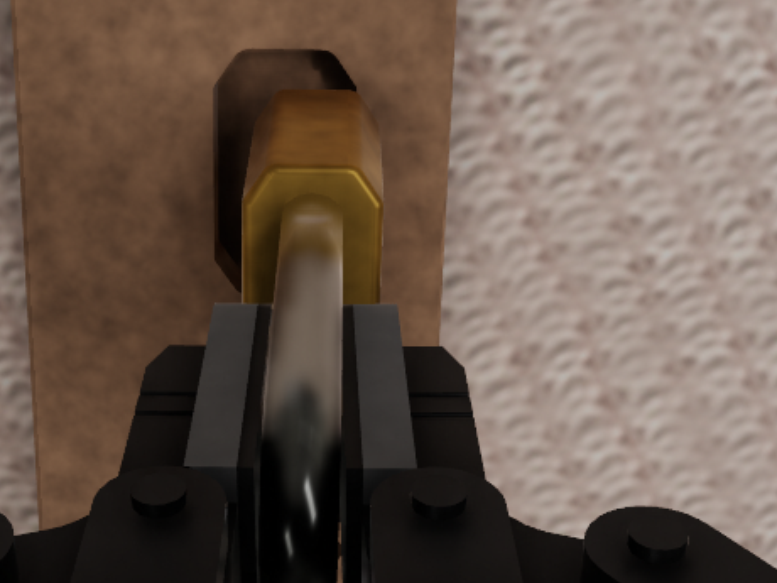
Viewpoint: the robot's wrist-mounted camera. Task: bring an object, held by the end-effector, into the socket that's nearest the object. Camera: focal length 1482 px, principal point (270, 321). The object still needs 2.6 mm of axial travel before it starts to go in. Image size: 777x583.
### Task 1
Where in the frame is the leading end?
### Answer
(315, 200)
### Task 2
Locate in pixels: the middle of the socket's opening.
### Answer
(284, 176)
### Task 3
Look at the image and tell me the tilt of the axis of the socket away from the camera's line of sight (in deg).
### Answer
15°
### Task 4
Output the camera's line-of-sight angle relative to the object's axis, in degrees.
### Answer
23°
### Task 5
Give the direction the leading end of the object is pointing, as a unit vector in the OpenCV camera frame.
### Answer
[0.05, -0.46, 0.89]
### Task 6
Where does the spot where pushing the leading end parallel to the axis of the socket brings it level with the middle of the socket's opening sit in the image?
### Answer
(315, 195)
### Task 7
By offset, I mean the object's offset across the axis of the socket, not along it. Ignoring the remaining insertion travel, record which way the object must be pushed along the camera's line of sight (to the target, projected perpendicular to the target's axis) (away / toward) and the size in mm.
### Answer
Toward, 3 mm
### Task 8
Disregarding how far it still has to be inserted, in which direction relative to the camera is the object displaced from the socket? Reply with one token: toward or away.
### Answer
away
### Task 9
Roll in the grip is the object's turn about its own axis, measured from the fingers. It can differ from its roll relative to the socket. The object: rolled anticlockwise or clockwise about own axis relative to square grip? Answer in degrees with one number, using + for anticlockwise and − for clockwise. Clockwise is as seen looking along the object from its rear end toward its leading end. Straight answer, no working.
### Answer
-1
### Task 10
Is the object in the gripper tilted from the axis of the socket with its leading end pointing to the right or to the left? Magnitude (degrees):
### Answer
0°
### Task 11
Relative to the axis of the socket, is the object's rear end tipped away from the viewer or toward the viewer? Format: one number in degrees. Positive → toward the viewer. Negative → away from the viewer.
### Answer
-6
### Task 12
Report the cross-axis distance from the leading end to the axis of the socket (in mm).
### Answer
6 mm
